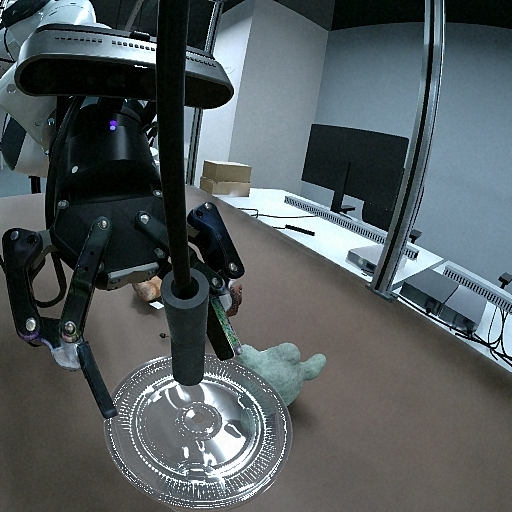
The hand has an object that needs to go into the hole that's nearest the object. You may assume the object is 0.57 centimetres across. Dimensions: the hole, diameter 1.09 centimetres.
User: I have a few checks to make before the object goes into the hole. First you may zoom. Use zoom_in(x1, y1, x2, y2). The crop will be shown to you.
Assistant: zoom_in(140, 210, 280, 350)
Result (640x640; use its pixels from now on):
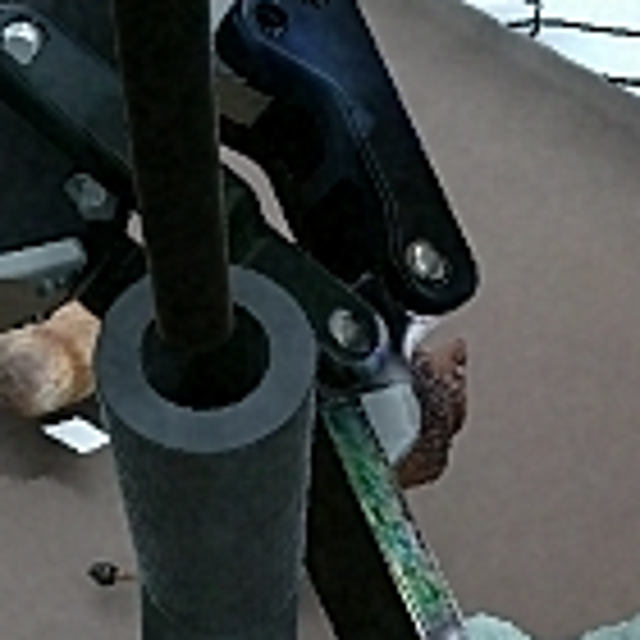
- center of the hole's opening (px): (204, 352)
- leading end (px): (196, 323)
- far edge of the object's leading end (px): (194, 292)
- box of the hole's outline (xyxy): [138, 296, 271, 410]
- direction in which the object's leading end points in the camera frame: [-0.13, 0.68, 0.72]
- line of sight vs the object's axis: 38°
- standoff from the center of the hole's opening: 9.3 mm
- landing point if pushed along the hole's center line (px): (200, 386)
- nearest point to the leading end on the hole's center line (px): (201, 287)
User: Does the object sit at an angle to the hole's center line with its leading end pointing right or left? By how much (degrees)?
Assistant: 2° right
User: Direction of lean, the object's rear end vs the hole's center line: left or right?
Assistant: left
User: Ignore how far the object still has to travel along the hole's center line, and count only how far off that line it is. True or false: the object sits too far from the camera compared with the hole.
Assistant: False
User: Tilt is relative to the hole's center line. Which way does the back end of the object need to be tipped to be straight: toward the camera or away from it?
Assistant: The back end needs to be tipped toward the camera.
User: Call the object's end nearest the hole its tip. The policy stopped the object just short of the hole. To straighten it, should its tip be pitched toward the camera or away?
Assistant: Its tip should be pitched away from the camera.
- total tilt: 5°
